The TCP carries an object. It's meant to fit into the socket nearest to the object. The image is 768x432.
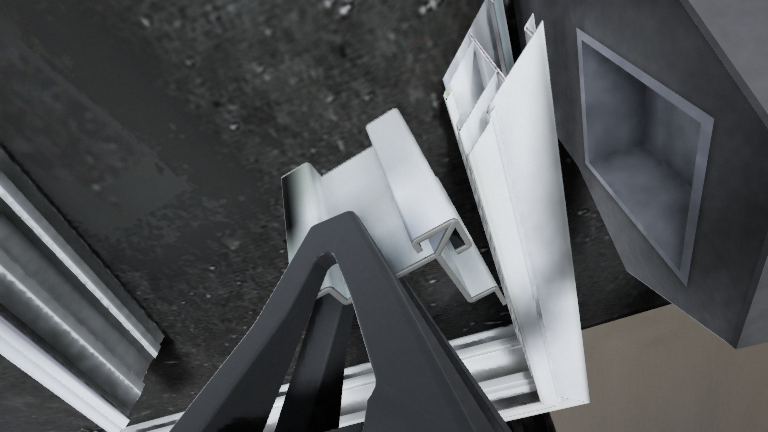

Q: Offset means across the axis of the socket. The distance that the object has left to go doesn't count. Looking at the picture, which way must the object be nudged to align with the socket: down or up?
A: Down

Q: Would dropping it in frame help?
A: Yes

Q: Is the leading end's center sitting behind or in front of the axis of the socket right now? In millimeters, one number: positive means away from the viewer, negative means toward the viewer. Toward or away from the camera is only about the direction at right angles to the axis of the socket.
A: -2.9

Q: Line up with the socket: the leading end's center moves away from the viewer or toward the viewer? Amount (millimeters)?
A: Away, 2.9 mm

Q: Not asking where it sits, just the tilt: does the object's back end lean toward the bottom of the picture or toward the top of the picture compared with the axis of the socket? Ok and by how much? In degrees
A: Down, 11.1 degrees

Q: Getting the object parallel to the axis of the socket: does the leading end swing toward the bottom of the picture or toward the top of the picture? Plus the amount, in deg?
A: Down, 11.1 degrees

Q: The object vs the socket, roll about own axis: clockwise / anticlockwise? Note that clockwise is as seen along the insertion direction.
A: Clockwise
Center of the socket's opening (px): (627, 148)
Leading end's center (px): (450, 201)
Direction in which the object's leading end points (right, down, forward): [0.86, -0.49, -0.17]
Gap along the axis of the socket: 57.0 mm
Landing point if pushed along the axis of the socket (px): (630, 143)
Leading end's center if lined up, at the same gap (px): (451, 205)
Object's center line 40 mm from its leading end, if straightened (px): (339, 237)
